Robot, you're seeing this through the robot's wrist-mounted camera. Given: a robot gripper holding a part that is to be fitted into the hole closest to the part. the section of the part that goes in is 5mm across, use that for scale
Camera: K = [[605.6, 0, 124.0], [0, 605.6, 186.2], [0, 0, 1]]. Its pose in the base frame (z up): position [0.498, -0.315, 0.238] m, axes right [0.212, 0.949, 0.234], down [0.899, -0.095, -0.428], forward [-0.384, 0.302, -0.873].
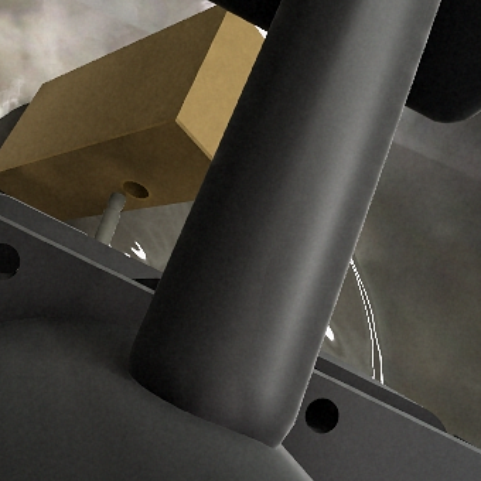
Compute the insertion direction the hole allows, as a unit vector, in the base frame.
[-0.81, 0.59, 0.00]
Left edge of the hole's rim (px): [123, 183]
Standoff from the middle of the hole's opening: 2.1 mm
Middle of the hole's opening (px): [135, 190]
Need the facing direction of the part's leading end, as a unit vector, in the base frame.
[-0.86, 0.52, 0.02]
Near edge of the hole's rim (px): [139, 183]
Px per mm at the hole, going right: 3.3
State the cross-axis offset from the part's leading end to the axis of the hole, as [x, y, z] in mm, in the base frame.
[2.2, 2.9, 4.7]
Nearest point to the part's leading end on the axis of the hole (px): [133, 195]
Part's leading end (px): [118, 196]
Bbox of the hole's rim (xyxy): [123, 181, 148, 198]
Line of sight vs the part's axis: 63°
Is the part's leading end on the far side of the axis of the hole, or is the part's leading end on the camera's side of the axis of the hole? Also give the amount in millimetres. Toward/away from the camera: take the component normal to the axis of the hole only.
Far side, 4.6 mm
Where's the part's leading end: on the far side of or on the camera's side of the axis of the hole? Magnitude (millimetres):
Far side, 4.6 mm
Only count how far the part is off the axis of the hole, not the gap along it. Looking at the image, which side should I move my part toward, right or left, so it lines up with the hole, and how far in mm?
Right, 3.8 mm
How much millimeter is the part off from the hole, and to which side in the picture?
3.8 mm to the left
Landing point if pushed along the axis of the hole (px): [121, 191]
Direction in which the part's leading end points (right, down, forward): [0.31, -0.83, 0.47]
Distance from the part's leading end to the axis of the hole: 6.0 mm
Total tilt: 5°
